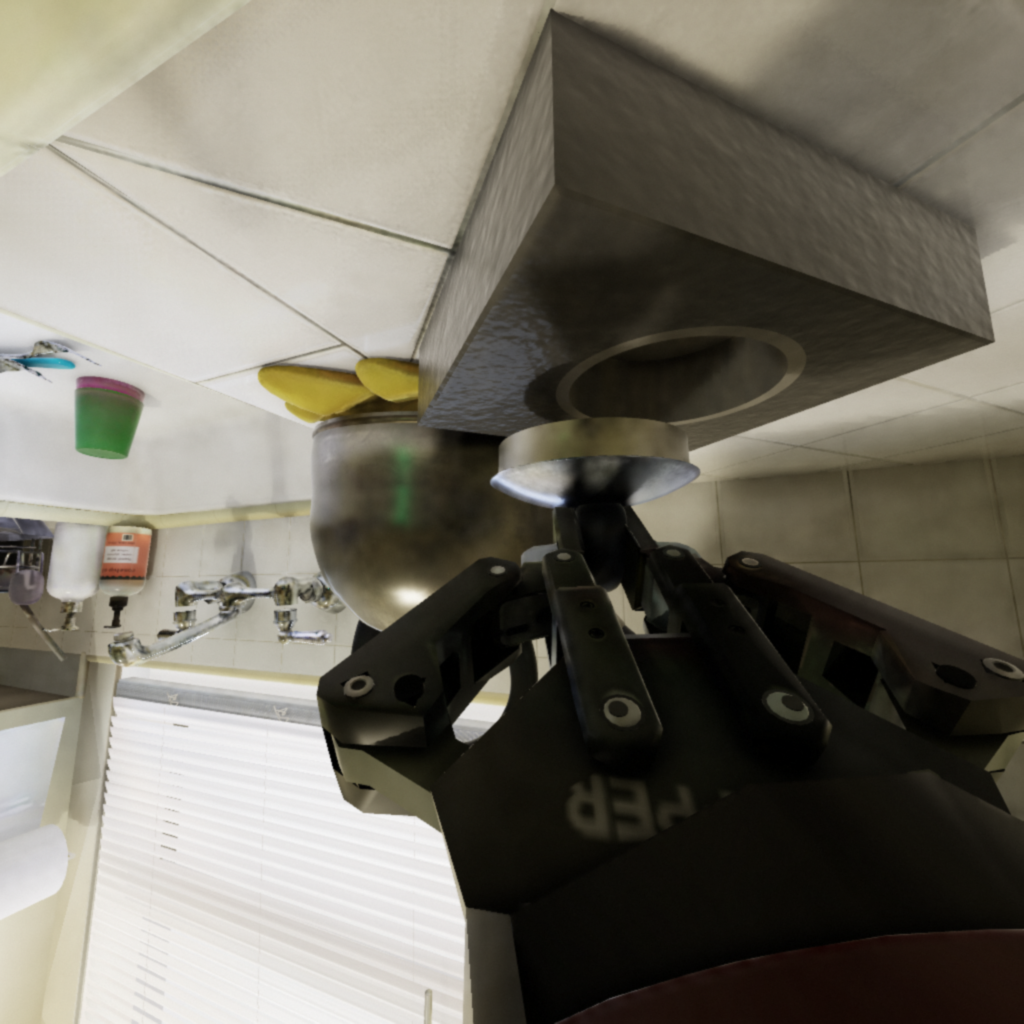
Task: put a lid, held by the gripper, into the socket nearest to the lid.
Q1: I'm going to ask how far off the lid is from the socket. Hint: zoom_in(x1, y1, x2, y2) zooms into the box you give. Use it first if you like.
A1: zoom_in(280, 150, 870, 740)
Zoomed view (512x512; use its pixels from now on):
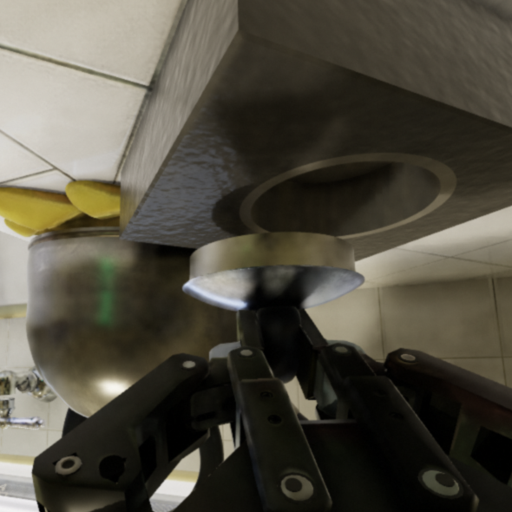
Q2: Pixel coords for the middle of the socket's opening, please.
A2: (338, 208)
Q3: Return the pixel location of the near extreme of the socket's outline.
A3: (346, 163)
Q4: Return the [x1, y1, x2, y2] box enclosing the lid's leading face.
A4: [190, 232, 353, 276]
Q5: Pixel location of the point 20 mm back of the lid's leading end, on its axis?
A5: (270, 304)
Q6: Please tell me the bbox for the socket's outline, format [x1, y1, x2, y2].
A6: [250, 161, 440, 237]
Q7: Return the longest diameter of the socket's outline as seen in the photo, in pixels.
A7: 192
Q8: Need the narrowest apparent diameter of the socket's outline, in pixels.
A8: 71
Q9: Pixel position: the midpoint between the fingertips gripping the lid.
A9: (269, 330)
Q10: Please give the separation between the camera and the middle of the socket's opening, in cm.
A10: 18.5 cm
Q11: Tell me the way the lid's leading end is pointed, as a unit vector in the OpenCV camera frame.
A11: [-0.01, -0.99, 0.13]
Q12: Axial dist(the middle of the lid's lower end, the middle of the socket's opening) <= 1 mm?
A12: No
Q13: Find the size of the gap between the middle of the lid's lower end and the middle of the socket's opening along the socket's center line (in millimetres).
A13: 22.1
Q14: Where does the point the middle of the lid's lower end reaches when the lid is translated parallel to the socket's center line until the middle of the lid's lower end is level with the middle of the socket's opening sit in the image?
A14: (267, 209)
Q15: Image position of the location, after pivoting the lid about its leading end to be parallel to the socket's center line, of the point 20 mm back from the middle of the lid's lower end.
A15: (270, 304)
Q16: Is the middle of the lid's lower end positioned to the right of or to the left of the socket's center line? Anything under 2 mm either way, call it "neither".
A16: Left
